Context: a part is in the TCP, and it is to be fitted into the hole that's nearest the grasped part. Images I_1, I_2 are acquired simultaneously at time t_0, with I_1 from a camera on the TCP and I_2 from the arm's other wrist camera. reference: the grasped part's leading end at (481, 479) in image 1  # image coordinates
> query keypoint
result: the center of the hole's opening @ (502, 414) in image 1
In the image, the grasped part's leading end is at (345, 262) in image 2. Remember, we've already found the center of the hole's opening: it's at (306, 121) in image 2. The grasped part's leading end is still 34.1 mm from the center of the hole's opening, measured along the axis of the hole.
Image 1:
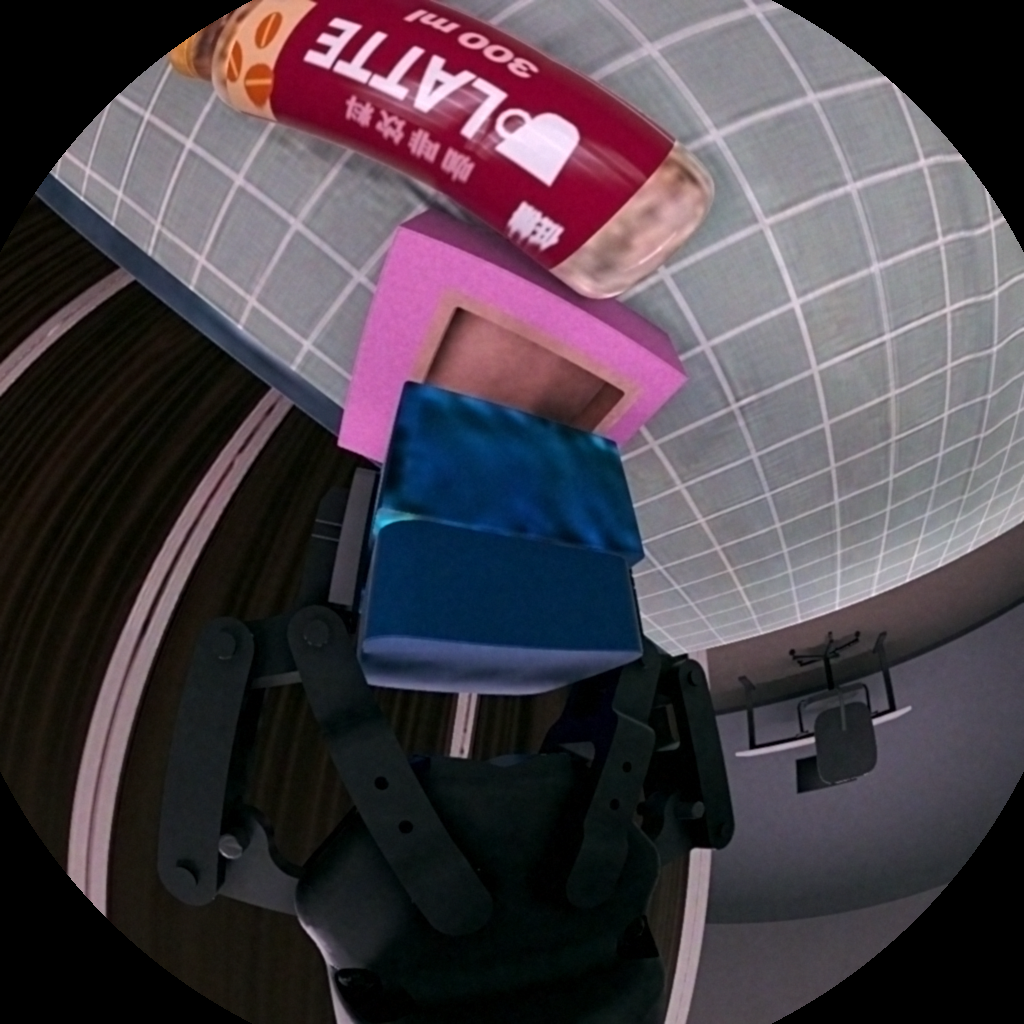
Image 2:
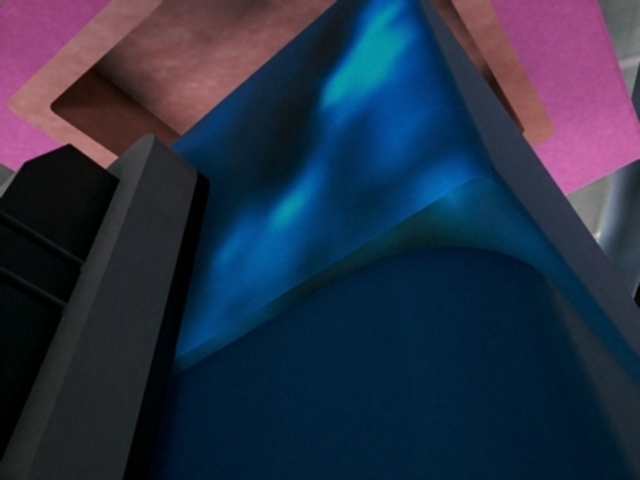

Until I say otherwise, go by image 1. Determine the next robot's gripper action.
Swing the part's tail end 8.9° left and 2.8° closer to the camera, pivoting on its leading end. Turn it 3.3° clockwise, as seen from its tail end. Shift the part 2.9 mm right. Then slide it straight in.
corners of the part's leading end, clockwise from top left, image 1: (404, 378), (618, 441), (528, 541), (371, 512)
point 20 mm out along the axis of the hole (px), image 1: (495, 450)
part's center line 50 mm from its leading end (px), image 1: (481, 633)
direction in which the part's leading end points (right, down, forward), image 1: [-0.04, -0.83, 0.56]
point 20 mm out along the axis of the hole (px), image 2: (317, 194)
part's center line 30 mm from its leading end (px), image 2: (359, 445)
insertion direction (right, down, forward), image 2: [-0.11, -0.76, 0.64]
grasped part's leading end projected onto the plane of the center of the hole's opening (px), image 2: (320, 125)
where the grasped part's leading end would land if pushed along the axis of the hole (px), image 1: (495, 414)
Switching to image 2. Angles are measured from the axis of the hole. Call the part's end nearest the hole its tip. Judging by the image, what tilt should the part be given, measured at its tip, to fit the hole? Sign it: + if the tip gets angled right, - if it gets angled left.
-4.3°
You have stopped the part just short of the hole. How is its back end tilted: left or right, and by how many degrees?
Left, 4.3°
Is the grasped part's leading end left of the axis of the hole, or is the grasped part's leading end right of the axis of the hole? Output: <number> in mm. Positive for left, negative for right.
-2.5
